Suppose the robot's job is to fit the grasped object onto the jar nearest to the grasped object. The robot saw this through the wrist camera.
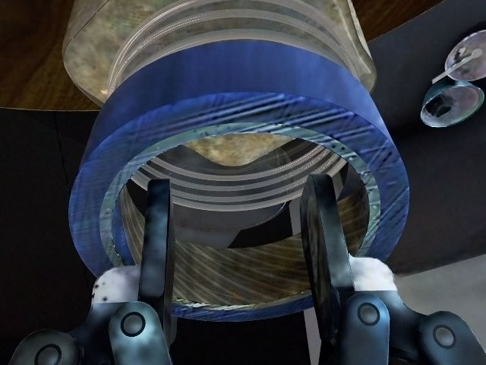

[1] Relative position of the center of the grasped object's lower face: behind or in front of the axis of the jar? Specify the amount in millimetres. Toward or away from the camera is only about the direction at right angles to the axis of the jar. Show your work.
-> Leading end at x=238, y=177, jar at x=236, y=143
Gap along the axis ≈ 11.6 mm
Pushed straight on, it lands at x=236, y=151
Its miss has a component of 7.3 px away from the viewer
Scale that way ≈ 1.87 px/mm
Offset = 7.3 / 1.87 = 3.9 mm
Final answer: 3.9 mm behind
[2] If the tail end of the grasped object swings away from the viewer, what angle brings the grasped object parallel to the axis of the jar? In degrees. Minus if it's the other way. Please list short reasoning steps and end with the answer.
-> If it were straight, the grasped object would be seen about 54° from end-on
It's seen about 43° from end-on
Its tail end leans 54 - 43 = 11° toward the viewer, so its leading end points away from the viewer
Final answer: 11
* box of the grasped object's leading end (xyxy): [88, 40, 383, 265]
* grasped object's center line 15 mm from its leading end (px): x=240, y=210
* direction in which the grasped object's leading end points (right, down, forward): [-0.06, -0.68, 0.73]
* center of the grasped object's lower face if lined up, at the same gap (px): x=238, y=170
